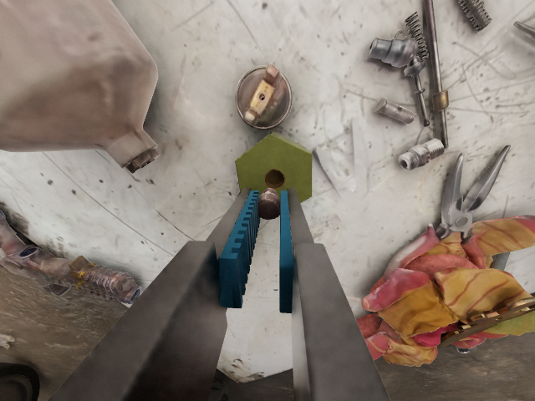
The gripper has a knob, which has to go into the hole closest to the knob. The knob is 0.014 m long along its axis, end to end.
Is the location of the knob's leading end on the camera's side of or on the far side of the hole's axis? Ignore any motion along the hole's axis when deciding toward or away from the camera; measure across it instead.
camera's side
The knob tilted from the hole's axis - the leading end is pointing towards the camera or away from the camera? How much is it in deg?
towards, 9 degrees
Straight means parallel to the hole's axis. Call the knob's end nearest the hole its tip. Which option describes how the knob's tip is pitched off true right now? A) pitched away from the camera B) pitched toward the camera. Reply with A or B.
B
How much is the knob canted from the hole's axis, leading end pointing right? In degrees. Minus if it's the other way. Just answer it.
-1
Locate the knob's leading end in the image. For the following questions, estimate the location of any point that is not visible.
(269, 194)
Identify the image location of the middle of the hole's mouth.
(274, 179)
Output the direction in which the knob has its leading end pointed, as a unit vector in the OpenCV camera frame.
[0.06, -0.54, 0.84]
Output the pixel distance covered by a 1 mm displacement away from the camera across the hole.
1.5
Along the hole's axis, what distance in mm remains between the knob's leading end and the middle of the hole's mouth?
29.9 mm
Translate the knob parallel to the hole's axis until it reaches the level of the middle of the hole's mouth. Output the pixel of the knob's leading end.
(272, 176)
